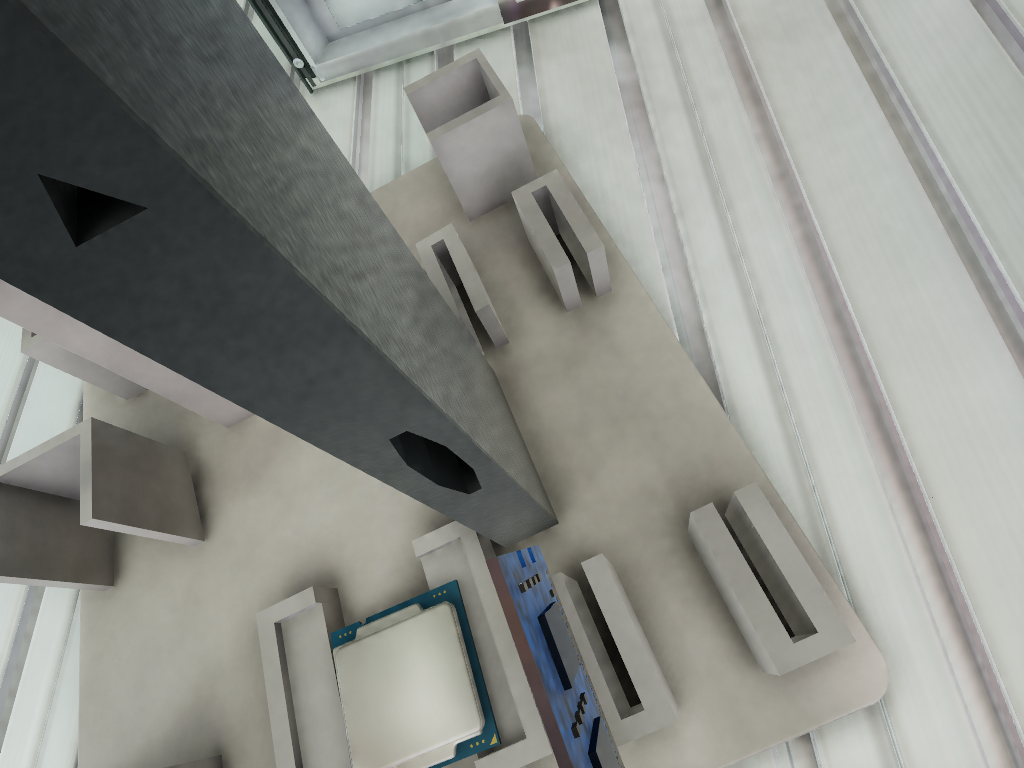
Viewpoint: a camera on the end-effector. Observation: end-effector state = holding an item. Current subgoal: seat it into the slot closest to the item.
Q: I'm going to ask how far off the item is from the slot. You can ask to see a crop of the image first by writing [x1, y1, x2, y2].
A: [120, 158, 730, 768]
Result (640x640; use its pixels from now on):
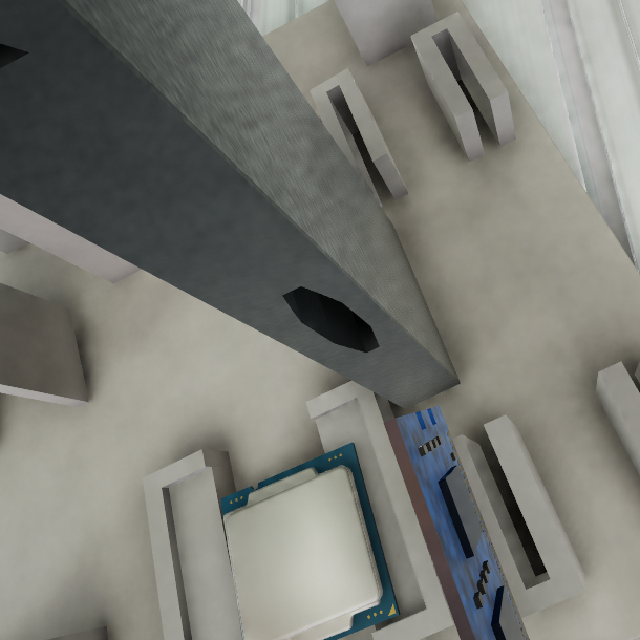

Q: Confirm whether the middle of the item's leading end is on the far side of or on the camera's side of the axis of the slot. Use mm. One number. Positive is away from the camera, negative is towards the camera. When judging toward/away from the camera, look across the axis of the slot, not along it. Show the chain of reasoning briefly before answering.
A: Leading end at (416, 412), slot at (338, 325)
Gap along the axis ≈ 19.9 mm
Pushed straight in, it lands at (366, 280)
Its miss has a component of 31.7 px towards the camera
Scale that way ≈ 2.76 px/mm
Offset = 31.7 / 2.76 = 11.5 mm
Answer: -11.5

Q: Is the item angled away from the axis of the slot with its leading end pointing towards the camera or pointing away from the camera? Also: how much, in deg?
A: 12° towards

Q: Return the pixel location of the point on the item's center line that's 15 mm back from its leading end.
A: (462, 534)

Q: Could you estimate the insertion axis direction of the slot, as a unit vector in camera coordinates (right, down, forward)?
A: [-0.35, -0.80, 0.48]
